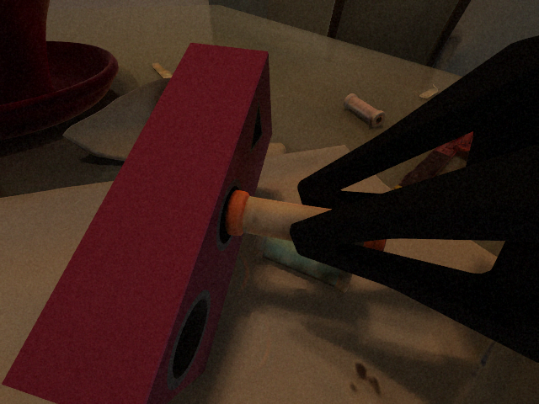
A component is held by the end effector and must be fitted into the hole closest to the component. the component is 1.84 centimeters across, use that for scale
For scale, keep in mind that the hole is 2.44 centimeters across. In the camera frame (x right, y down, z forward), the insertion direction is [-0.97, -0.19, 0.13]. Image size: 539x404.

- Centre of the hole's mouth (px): (230, 214)
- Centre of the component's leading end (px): (231, 211)
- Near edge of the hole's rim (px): (221, 213)
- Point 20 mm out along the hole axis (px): (277, 224)
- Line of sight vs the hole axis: 74°
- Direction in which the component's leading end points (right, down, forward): [-0.98, -0.15, 0.13]
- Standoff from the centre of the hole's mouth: 0.6 mm
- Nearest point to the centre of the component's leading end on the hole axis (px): (231, 215)
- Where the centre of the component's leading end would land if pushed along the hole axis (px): (230, 211)
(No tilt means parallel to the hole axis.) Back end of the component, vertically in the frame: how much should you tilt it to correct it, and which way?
2°, down
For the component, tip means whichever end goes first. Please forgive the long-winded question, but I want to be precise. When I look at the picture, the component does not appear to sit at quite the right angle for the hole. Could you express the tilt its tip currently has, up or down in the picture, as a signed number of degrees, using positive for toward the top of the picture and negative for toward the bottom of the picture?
-2°
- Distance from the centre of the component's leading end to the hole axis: 2.1 mm
